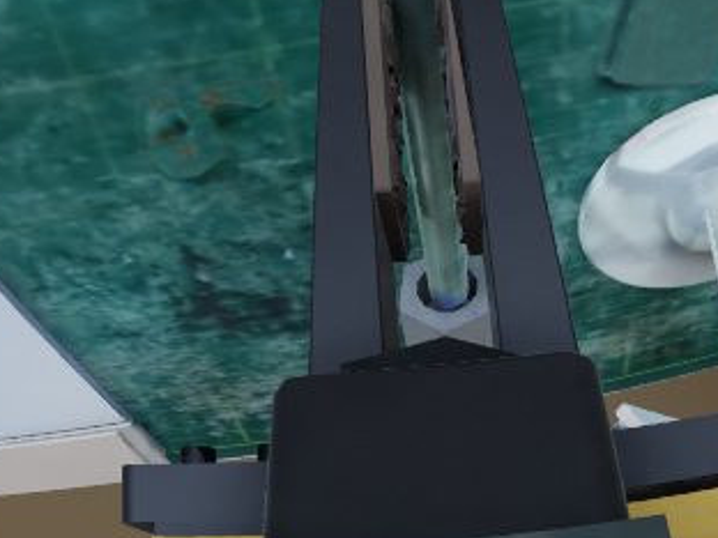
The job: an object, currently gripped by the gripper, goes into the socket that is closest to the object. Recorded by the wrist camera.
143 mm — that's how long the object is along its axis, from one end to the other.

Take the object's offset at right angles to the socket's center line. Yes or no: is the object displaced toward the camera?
Yes
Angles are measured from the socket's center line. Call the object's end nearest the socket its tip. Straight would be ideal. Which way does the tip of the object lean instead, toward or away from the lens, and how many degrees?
Away from the lens, 11°
